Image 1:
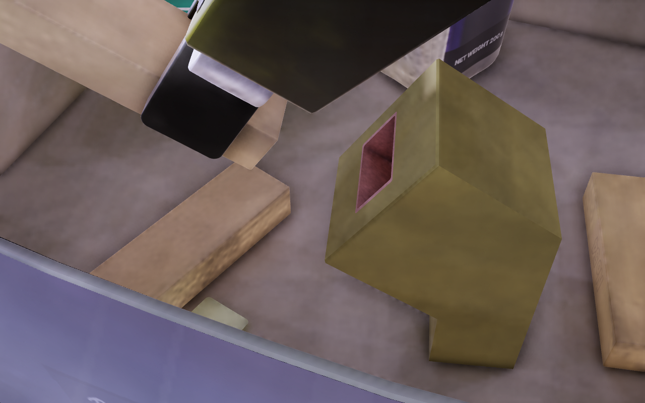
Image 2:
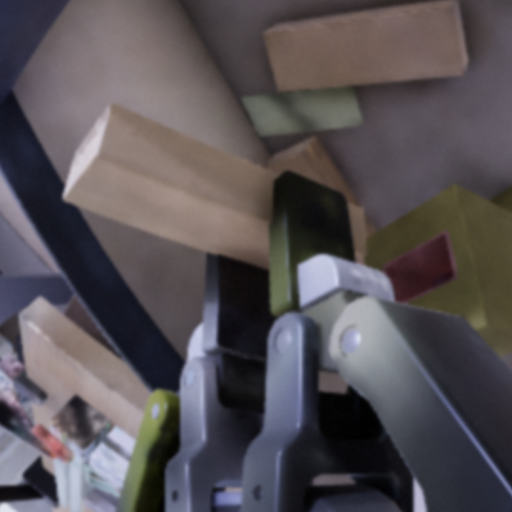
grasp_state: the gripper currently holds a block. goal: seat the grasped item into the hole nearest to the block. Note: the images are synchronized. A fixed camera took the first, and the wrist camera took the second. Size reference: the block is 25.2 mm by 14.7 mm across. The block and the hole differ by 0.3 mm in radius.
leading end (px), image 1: [273, 121]
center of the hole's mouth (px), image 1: [376, 161]
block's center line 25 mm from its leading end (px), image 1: [187, 75]
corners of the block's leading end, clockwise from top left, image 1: [294, 73], [278, 140], [250, 171], [268, 105]
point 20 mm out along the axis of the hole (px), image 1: [317, 127]
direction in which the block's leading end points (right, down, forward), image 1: [0.84, 0.43, 0.34]
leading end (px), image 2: [335, 246]
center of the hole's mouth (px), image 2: [417, 271]
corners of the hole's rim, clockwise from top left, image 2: [385, 265], [445, 233], [454, 277], [391, 307]
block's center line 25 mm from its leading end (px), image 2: [264, 222]
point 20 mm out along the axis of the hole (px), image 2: [375, 258]
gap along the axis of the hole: 31.7 mm
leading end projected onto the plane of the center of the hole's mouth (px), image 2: [406, 269]
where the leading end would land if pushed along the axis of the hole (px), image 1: [370, 176]
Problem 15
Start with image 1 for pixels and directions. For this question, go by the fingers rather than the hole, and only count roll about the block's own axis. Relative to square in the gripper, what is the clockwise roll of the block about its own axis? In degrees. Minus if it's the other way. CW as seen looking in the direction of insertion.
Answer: 6
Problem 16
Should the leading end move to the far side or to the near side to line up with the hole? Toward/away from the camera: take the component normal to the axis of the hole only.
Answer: far side
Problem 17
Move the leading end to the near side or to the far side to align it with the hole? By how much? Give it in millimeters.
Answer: far side, 1.7 mm
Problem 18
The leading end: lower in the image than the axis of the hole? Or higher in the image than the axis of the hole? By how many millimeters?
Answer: lower, 4.6 mm
